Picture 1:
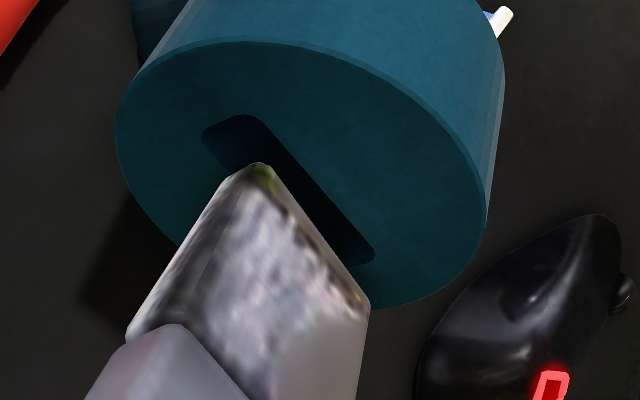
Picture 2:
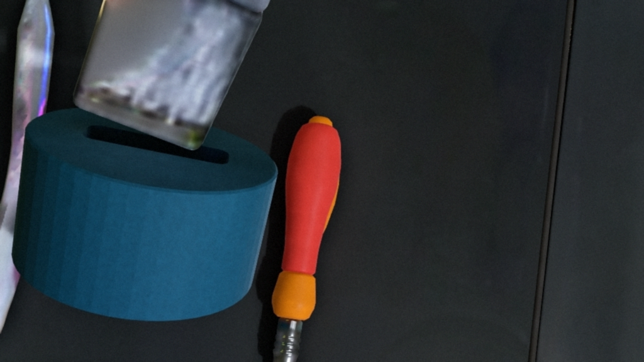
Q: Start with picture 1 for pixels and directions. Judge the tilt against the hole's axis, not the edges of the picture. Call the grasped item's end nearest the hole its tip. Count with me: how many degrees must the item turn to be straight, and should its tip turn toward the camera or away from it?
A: 19 degrees, toward the camera.
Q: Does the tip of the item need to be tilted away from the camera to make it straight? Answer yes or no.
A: no
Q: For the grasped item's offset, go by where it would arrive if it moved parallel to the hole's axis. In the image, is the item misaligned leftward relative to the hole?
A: No
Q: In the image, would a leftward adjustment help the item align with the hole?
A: Yes
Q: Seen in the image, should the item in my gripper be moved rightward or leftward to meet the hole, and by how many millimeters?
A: Leftward, 4.5 mm
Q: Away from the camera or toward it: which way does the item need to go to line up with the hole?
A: toward
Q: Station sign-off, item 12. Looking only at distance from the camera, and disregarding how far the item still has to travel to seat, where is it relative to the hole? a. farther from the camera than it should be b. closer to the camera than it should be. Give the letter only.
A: a
